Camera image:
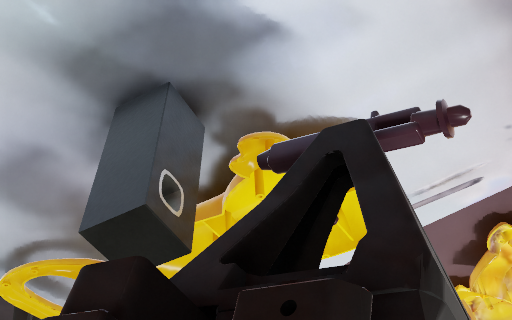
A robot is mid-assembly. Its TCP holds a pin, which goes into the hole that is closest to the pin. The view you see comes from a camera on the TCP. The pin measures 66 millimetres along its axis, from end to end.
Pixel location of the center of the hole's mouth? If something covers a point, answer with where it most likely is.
[171, 192]

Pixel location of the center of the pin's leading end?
[261, 162]

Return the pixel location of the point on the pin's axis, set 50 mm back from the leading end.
[412, 126]

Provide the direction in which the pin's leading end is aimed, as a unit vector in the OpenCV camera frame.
[-0.85, 0.20, 0.49]

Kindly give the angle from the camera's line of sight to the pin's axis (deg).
61 degrees

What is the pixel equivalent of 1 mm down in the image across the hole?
2.9

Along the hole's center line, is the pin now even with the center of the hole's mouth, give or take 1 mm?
no

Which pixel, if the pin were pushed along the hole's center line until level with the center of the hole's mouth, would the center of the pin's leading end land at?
[169, 200]

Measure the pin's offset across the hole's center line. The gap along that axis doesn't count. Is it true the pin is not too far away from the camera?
Yes

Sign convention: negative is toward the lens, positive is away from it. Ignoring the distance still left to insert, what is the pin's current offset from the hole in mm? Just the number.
-4

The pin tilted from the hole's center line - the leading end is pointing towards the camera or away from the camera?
away

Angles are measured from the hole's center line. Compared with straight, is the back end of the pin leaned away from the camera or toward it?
Toward the camera

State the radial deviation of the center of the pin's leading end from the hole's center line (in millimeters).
4 mm

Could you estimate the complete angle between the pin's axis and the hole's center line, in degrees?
14 degrees
